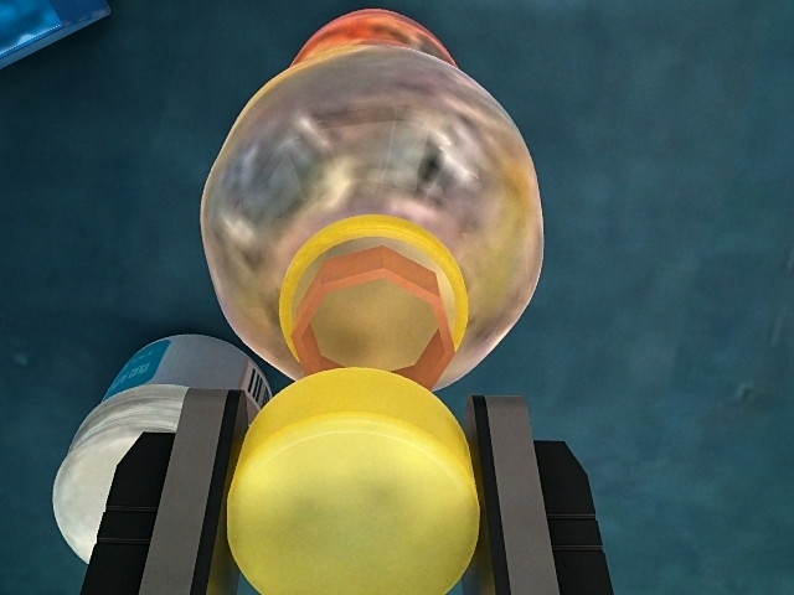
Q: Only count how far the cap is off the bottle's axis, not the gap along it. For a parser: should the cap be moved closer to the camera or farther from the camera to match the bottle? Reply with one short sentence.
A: It should be moved closer to the camera.
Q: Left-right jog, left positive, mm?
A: -2.1 mm
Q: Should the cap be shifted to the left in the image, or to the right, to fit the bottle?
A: It should be shifted to the right.
